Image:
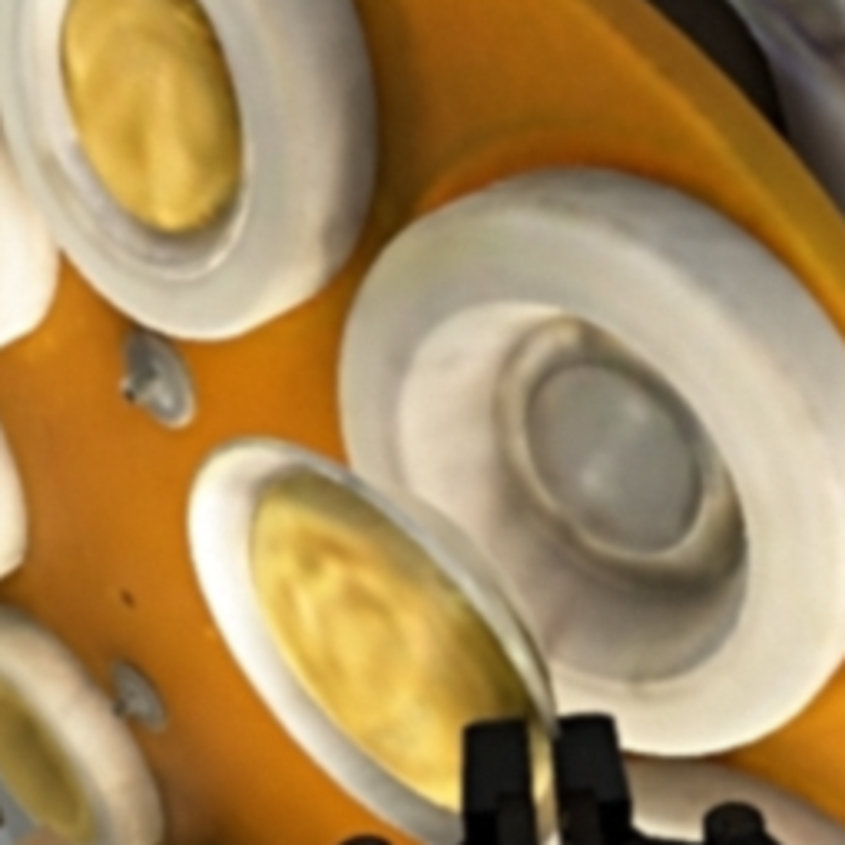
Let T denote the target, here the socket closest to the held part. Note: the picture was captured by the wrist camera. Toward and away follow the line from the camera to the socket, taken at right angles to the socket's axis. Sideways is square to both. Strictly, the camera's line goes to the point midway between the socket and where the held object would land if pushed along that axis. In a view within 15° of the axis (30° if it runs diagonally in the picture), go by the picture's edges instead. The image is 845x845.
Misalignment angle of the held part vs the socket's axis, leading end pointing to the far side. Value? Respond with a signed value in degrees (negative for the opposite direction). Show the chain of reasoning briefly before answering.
Leading end at (428, 611)
10 mm back along its center line: (382, 649)
If it were straight, that would be at (382, 645)
The difference has a component of 3.5 px to the far side
At about 3.69 px/mm, that's 3.5 / 3.69 = 0.9 mm
Its back end leans asin(0.9 / 10) = 5° that way, so its leading end points to the near side
Final answer: -5

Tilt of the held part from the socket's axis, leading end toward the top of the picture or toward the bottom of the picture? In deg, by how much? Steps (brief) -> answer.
Leading end at (428, 611)
10 mm back along its center line: (382, 649)
If it were straight, that would be at (382, 645)
The difference has a component of 3.6 px toward the bottom of the picture
At about 6.88 px/mm, that's 3.6 / 6.88 = 0.5 mm
Its back end leans asin(0.5 / 10) = 3° that way, so its leading end points toward the top of the picture
Final answer: up, 3°
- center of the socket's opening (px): (563, 504)
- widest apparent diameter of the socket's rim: 423 px
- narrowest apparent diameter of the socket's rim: 285 px
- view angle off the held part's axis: 61°
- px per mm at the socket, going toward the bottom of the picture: 6.0
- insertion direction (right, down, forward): [0.63, -0.39, 0.67]
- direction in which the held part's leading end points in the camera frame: [0.64, -0.47, 0.61]
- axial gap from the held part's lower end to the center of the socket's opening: 34.5 mm
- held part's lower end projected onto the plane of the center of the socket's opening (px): (565, 509)
